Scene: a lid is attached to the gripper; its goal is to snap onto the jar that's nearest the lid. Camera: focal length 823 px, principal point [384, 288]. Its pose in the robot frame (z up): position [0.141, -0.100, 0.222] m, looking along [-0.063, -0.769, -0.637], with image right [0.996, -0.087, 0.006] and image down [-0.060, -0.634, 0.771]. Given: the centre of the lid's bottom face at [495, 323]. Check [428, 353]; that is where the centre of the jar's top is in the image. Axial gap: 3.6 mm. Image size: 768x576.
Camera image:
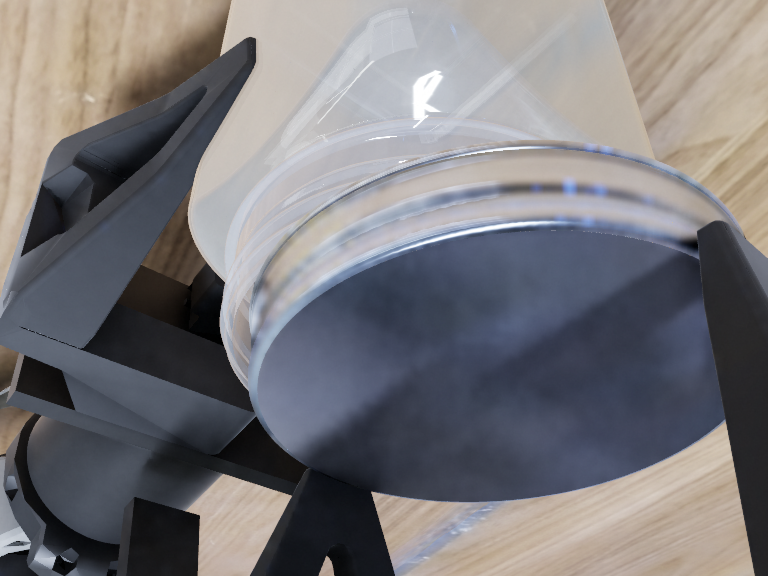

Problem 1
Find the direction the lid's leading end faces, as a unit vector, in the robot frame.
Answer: [-0.02, 0.02, -1.00]
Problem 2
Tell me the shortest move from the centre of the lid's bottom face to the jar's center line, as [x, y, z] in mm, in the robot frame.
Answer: [-12.3, -13.2, 0.0]
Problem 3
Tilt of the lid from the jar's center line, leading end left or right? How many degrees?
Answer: 1° left
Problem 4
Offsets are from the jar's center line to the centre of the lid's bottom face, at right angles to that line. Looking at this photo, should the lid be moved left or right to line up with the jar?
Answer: It should be moved left.
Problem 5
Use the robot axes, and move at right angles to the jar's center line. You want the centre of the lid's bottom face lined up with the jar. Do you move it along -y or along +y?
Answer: -y
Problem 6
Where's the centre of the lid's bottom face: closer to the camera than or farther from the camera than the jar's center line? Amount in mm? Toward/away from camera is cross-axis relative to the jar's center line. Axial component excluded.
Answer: 12.8 mm closer
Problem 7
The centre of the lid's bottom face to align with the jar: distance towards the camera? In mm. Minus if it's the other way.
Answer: -12.8
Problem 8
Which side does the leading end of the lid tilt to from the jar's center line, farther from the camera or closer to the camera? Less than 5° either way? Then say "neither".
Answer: neither
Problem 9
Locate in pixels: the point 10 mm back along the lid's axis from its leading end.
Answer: [501, 371]
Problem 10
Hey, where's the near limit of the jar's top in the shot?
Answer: [409, 209]
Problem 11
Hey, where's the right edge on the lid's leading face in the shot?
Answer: [743, 300]
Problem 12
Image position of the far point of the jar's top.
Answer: [441, 451]
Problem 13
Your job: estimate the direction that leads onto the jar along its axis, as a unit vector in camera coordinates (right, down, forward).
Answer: [-0.01, -0.77, 0.64]
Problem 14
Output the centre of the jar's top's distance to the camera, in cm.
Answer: 16.0 cm
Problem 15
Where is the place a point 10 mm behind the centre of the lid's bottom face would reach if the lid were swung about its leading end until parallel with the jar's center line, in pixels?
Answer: [500, 370]
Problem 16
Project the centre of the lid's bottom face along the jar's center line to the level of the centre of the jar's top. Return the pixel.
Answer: [493, 307]
